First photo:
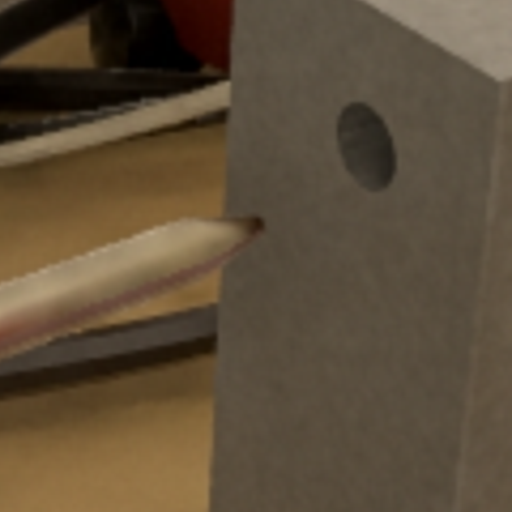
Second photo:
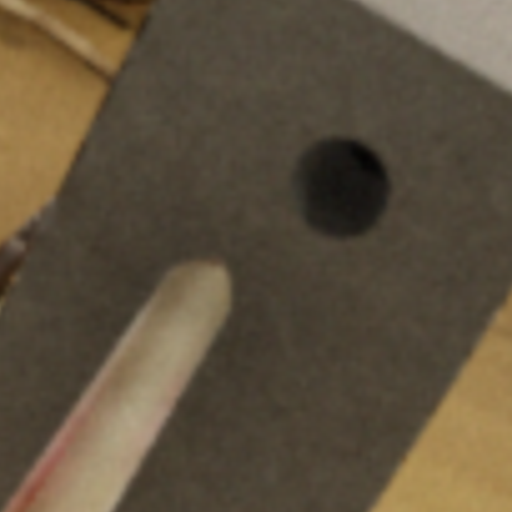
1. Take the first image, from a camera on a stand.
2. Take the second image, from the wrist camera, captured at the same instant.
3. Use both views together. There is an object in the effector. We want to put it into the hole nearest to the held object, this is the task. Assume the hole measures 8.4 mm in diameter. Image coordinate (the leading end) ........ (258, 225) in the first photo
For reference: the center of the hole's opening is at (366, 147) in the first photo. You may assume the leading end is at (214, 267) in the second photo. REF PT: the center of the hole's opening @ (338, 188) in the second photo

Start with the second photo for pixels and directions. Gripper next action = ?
Swing the object's rear end 5.8° left, pivoting on its leading end. Move the object 8.1 mm right and 5.2 mm up in the image. Then push it straight in.
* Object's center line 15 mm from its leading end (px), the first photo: (129, 274)
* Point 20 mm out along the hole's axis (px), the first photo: (183, 209)
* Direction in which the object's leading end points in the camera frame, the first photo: [0.66, -0.22, 0.71]
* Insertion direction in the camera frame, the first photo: [0.73, -0.23, 0.64]
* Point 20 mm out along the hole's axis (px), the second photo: (274, 258)
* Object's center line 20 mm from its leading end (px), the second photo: (164, 347)
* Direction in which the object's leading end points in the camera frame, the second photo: [0.26, -0.44, 0.86]
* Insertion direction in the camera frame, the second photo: [0.35, -0.42, 0.83]
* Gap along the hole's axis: 7.9 mm
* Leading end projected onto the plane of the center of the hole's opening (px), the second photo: (241, 239)
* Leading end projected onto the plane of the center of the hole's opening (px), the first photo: (326, 201)
